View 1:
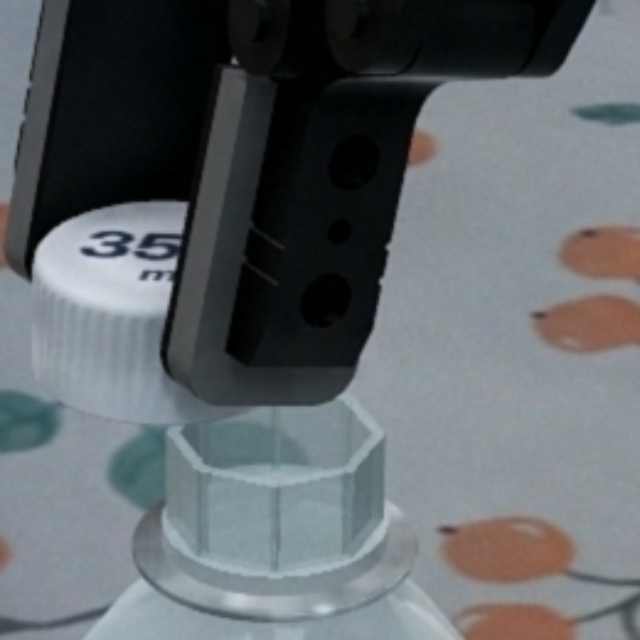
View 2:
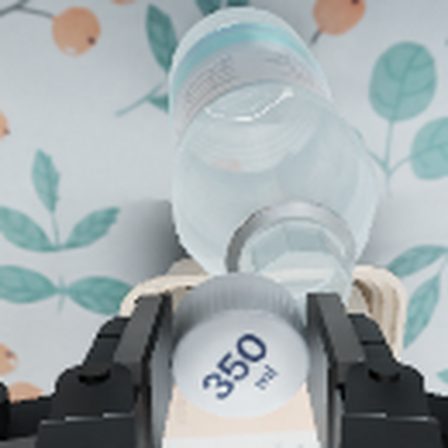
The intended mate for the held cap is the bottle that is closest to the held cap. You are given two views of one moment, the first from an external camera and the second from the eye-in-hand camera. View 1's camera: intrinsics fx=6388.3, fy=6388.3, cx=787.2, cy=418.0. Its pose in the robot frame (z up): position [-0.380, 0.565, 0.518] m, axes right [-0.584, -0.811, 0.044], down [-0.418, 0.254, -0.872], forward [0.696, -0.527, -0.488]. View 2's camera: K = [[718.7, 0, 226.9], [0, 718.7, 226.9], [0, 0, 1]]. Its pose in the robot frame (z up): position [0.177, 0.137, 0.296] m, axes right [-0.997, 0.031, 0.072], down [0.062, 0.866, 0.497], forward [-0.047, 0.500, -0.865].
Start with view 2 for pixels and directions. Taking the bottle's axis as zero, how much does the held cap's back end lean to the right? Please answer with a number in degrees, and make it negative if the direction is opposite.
-2

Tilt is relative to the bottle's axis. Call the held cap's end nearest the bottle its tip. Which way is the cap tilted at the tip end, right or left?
Right

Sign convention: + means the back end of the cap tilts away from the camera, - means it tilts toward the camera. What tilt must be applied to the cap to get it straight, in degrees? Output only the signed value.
+2

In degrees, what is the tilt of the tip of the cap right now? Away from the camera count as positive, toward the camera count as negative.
+2°

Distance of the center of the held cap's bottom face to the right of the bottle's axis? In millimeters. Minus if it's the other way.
-15.5

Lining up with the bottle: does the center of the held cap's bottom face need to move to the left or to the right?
Right

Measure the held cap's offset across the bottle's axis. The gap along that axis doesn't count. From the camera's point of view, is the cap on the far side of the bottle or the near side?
The far side
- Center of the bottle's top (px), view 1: (275, 432)
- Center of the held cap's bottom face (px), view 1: (164, 367)
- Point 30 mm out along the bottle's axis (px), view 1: (276, 196)
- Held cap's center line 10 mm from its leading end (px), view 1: (164, 288)
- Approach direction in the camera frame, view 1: [-0.04, 0.87, 0.49]
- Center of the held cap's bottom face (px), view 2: (237, 327)
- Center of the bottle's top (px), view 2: (300, 294)
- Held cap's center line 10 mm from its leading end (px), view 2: (239, 354)
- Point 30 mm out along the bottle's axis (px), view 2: (325, 385)
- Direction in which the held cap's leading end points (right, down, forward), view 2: [-0.04, -0.48, 0.88]
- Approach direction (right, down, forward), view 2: [-0.07, -0.50, 0.87]
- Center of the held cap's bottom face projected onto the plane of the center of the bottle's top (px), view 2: (236, 318)
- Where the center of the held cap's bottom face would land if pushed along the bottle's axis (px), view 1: (164, 390)

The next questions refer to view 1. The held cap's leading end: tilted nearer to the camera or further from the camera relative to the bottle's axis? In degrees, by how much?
2 deg nearer
